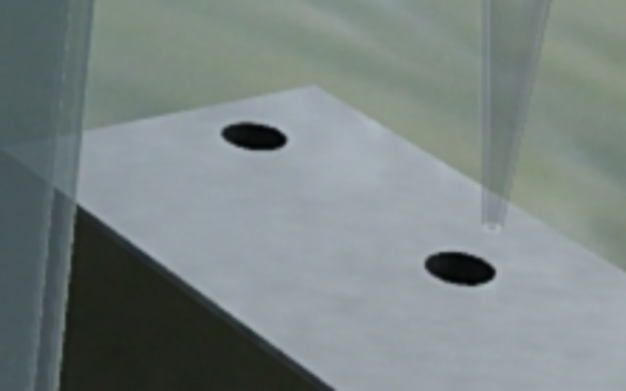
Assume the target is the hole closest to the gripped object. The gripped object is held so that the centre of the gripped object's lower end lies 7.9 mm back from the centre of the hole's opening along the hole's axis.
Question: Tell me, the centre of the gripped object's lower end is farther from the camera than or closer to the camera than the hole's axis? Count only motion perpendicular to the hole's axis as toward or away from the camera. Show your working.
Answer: Lower end at (491, 228), hole at (460, 268)
Gap along the axis ≈ 7.9 mm
Pushed straight in, it lands at (479, 301)
Its miss has a component of 28.8 px closer to the camera
Scale that way ≈ 4.68 px/mm
Offset = 28.8 / 4.68 = 6.2 mm
So: closer
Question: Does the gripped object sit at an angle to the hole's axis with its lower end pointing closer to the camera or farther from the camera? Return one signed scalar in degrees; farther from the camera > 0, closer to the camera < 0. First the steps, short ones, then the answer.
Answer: Lower end at (491, 228)
10 mm back along its center line: (501, 135)
If it were straight, that would be at (508, 131)
The difference has a component of 4.5 px closer to the camera
At about 4.3 px/mm, that's 4.5 / 4.3 = 1.0 mm
Its rear end leans asin(1.0 / 10) = 6° that way, so its lower end points farther from the camera
So: 6
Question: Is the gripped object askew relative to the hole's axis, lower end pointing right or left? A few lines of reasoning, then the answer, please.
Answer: Lower end at (491, 228)
10 mm back along its center line: (501, 135)
If it were straight, that would be at (508, 131)
The difference has a component of 6.5 px left
At about 10.86 px/mm, that's 6.5 / 10.86 = 0.6 mm
Its rear end leans asin(0.6 / 10) = 3° that way, so its lower end points right
So: right
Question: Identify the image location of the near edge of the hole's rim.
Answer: (457, 284)
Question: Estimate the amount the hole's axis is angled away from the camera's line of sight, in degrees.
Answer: 63 degrees
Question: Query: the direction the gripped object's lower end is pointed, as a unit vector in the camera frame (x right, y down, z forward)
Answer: [-0.09, 0.81, 0.58]
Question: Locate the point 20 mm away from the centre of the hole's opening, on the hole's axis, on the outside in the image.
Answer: (491, 81)
